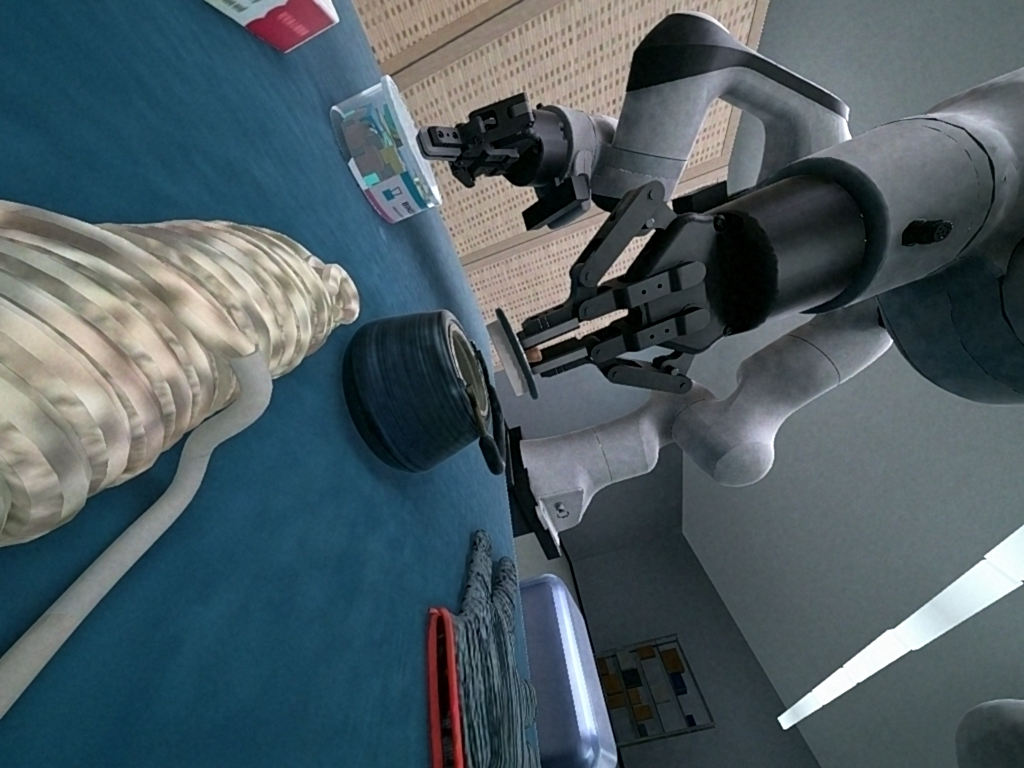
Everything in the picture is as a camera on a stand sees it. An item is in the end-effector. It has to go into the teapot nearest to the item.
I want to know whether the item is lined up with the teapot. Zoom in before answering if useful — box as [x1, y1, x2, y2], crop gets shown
[400, 310, 560, 470]
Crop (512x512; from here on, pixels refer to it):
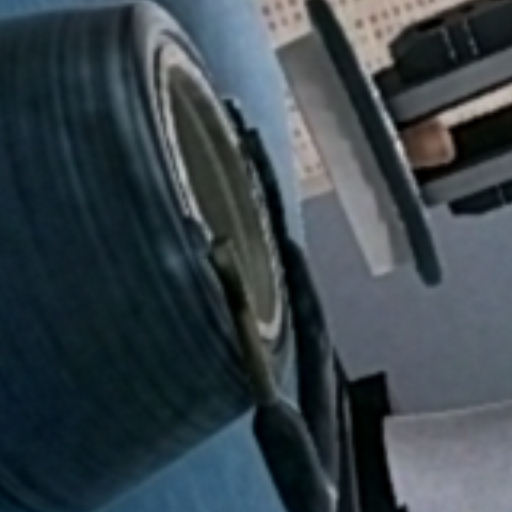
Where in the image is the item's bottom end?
(322, 164)
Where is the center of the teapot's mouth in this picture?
(226, 191)
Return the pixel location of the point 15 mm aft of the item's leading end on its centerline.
(393, 133)
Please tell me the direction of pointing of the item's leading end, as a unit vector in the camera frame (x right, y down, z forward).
[-0.92, 0.40, 0.00]
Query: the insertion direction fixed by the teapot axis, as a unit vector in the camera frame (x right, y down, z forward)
[-0.94, 0.32, 0.09]
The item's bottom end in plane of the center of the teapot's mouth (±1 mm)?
no
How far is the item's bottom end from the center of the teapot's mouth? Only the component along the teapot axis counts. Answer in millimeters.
19 mm
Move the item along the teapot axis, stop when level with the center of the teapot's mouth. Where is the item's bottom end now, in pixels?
(232, 195)
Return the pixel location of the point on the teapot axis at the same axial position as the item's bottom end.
(318, 159)
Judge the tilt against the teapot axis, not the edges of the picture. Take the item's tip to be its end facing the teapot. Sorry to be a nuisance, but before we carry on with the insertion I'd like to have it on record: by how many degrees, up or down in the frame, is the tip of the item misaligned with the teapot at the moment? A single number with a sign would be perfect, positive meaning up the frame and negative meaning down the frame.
-4°
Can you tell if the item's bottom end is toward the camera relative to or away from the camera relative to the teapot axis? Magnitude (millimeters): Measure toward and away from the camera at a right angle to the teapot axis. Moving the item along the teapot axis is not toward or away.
Unclear from this view: somewhere between 2 mm toward and 11 mm away. I'd look again from closer, or from another side.
